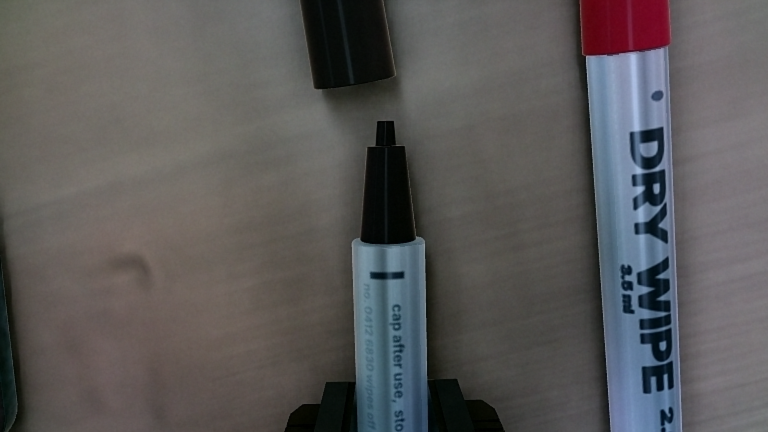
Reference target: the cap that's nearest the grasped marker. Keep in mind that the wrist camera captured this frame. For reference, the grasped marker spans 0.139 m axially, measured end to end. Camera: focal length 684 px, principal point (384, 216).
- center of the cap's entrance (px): (355, 82)
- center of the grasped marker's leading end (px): (385, 120)
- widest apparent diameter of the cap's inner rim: 72 px
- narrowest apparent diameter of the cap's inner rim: 4 px
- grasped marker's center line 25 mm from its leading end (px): (388, 240)
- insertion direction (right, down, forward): [-0.16, -0.96, -0.25]
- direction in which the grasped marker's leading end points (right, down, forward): [-0.02, -0.99, -0.13]
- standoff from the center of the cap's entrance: 8.8 mm
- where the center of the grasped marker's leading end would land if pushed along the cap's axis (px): (378, 78)
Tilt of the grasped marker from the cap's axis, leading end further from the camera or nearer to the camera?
further
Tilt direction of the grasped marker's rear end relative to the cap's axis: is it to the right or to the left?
left
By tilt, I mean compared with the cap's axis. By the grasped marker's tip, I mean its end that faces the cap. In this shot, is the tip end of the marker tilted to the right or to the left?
It's tilted to the right.
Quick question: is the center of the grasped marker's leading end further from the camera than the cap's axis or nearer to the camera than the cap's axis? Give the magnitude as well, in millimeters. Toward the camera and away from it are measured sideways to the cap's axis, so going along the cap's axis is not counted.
Hard to tell from this view: somewhere between 7.0 mm nearer and 7.0 mm further. I'd look again from closer, or from another side.
